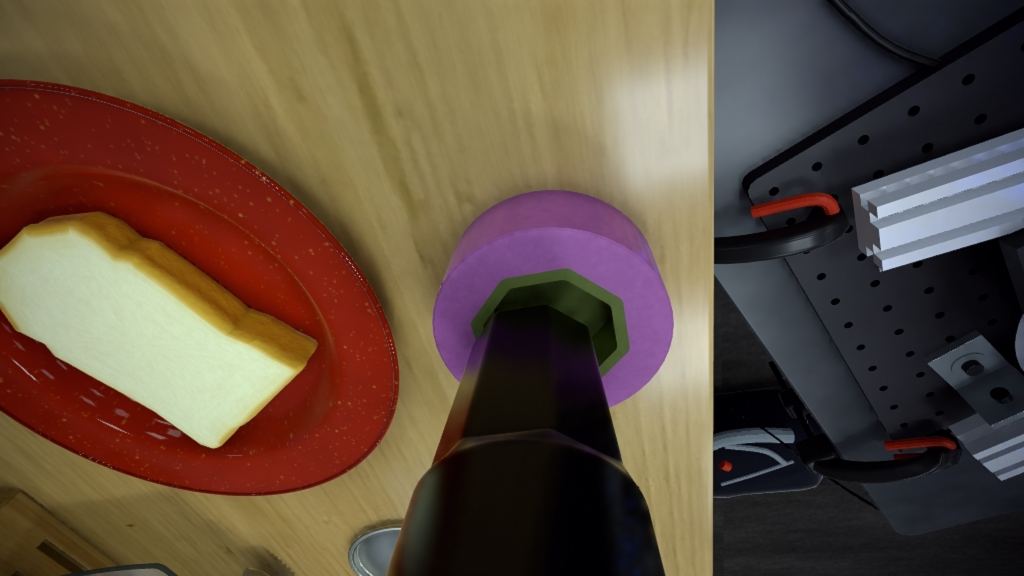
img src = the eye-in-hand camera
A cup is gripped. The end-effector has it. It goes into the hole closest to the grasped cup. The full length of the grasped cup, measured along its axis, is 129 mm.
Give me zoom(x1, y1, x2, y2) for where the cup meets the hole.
zoom(340, 96, 820, 576)
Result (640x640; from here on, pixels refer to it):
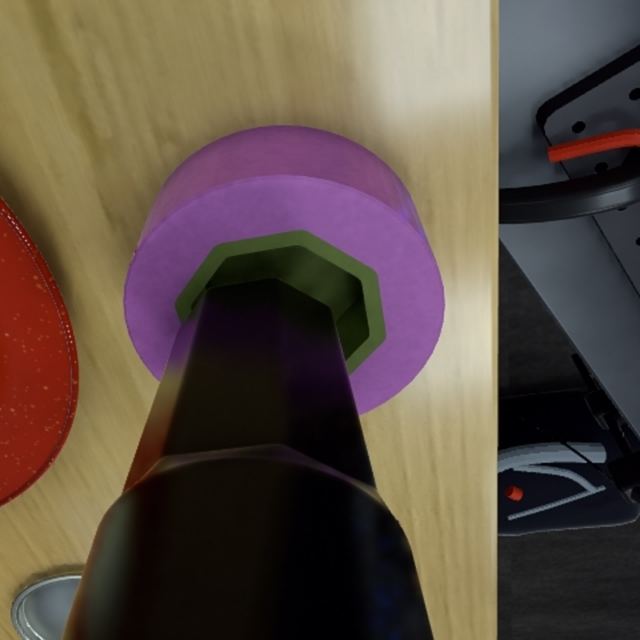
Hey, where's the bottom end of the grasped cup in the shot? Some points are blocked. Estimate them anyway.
(259, 342)
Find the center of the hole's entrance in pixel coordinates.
(280, 321)
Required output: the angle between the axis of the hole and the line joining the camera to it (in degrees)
39
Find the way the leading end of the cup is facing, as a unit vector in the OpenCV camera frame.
[0.07, -0.54, 0.84]
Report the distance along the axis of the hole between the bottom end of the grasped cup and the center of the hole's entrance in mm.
3 mm
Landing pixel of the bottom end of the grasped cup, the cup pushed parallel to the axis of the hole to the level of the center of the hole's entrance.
(259, 336)
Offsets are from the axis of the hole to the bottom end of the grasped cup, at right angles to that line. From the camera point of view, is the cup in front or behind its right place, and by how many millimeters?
Behind, 7 mm
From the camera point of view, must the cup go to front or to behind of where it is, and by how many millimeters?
To front, 7 mm
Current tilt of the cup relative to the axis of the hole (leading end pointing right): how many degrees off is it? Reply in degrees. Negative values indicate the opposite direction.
0
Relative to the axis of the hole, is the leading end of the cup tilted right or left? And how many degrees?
0°
